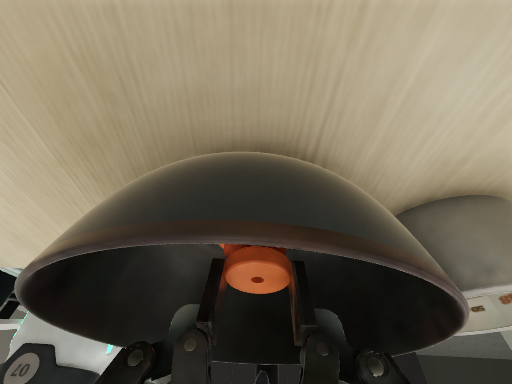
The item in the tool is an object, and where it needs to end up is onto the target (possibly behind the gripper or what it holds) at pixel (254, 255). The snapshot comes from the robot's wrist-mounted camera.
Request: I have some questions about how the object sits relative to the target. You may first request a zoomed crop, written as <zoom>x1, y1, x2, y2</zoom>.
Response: <zoom>190, 170, 320, 300</zoom>
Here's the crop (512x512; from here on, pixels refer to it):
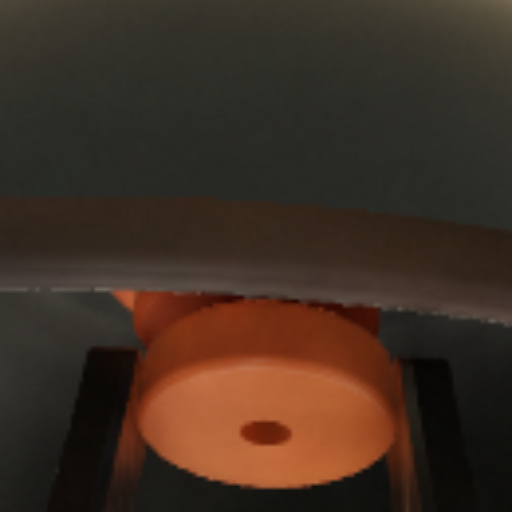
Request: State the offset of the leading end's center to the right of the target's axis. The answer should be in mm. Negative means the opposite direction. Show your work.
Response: Leading end at [268, 367], target at [254, 335]
Gap along the axis ≈ 3.6 mm
Pushed straight on, it lands at [269, 345]
Its miss has a component of 15.1 px right
Scale that way ≈ 6.62 px/mm
Offset = 15.1 / 6.62 = 2.3 mm
Final answer: 2.3
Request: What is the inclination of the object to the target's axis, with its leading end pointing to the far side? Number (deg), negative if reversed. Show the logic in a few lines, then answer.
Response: Leading end at [268, 367]
10 mm back along its center line: [265, 432]
If it were straight, that would be at [266, 434]
The difference has a component of 2.0 px to the near side
At about 2.9 px/mm, that's 2.0 / 2.9 = 0.7 mm
Its rear end leans asin(0.7 / 10) = 4° that way, so its leading end points to the far side
Final answer: 4
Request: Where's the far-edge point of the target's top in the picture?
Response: [252, 390]
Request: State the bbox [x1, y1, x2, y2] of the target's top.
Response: [132, 269, 376, 390]
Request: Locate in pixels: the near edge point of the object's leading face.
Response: [272, 296]
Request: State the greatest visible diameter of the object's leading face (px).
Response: 248 px
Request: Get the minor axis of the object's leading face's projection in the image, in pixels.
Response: 131 px
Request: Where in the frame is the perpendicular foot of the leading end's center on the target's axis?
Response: [253, 358]
